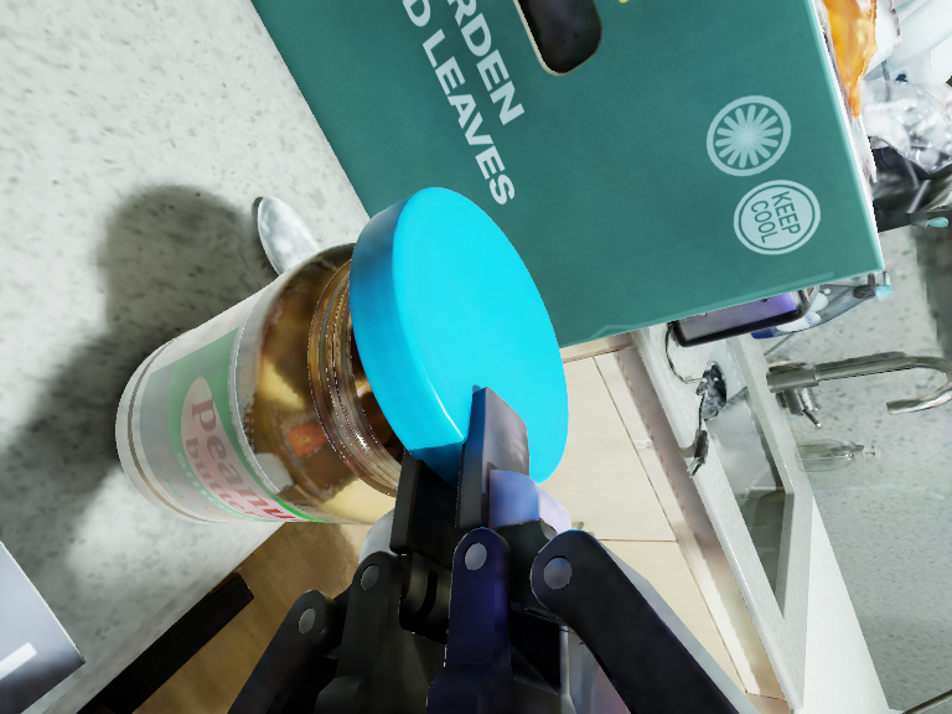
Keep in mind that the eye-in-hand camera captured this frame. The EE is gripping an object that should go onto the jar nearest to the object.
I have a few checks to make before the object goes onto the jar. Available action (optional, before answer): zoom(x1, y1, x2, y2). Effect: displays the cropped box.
zoom(10, 100, 520, 610)
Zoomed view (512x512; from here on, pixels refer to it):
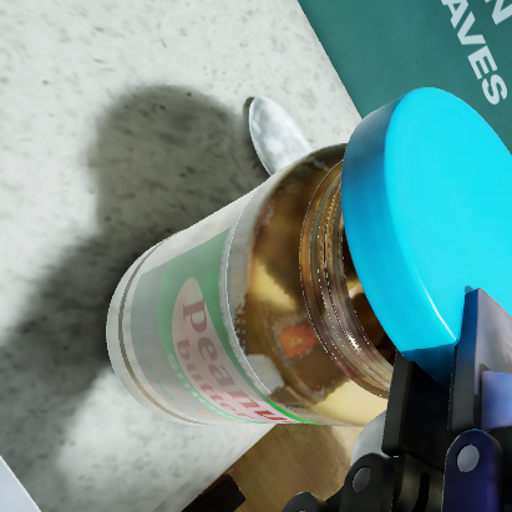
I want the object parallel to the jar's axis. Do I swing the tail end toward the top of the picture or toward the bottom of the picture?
Down
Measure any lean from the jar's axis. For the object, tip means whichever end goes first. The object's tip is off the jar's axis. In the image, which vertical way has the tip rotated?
Down
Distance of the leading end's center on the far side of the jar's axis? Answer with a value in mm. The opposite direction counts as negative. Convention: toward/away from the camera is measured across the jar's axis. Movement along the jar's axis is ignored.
-7
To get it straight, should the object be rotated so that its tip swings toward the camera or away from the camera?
Away from the camera
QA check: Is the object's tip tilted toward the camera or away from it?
The tip is tilted 11° toward the camera.
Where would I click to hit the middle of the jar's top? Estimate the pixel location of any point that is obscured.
(440, 261)
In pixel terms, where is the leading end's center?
(449, 247)
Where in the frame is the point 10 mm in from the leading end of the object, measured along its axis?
(475, 236)
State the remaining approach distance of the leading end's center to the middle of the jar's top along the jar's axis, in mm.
11 mm
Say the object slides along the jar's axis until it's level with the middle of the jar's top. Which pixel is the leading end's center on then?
(424, 254)
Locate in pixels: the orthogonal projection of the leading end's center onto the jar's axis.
(465, 254)
